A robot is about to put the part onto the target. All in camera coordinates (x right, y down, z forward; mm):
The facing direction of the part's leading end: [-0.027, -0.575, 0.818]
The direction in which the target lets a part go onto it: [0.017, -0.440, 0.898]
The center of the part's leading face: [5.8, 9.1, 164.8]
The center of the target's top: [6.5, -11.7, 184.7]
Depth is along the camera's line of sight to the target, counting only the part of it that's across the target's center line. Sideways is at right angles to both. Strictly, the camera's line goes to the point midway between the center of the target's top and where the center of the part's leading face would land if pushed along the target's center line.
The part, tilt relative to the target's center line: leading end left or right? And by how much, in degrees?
2° left
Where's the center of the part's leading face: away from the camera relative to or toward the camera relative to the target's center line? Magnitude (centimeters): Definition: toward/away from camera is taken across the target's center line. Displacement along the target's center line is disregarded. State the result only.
1.0 cm away
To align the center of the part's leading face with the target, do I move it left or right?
Right
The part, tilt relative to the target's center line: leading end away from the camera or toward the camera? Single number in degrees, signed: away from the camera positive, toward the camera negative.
-9
